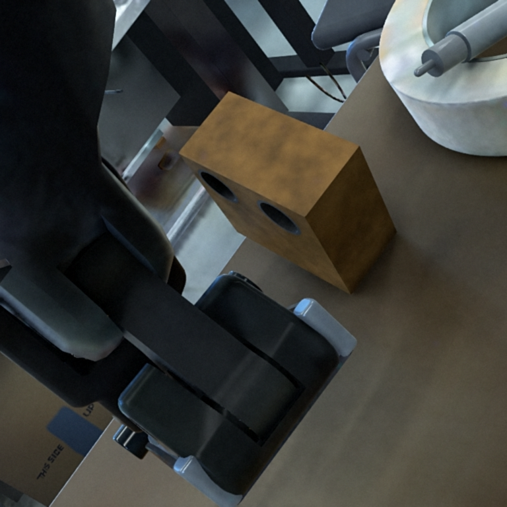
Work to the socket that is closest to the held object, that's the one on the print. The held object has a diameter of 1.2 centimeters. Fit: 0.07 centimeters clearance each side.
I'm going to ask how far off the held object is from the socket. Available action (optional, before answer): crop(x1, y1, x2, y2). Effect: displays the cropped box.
crop(210, 170, 370, 330)
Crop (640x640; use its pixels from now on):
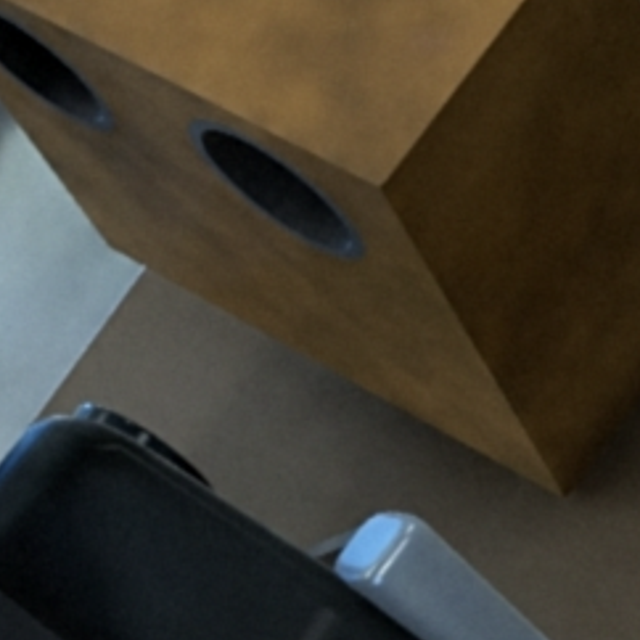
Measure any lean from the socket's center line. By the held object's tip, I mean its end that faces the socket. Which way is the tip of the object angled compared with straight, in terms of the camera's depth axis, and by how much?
Away from the camera, 4°
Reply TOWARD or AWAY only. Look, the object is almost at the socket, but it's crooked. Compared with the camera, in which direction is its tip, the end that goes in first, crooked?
AWAY
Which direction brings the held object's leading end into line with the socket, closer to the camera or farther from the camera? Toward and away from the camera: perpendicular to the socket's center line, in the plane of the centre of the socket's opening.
farther
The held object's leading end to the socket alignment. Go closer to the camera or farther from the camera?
farther
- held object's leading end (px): (151, 456)
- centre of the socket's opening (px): (276, 190)
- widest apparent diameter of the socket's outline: 187 px
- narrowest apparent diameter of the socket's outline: 48 px
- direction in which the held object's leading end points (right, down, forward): [0.57, -0.78, 0.27]
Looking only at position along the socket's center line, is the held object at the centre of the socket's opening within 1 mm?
no
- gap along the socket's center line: 22.0 mm
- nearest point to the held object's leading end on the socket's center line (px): (91, 428)
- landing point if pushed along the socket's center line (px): (339, 210)
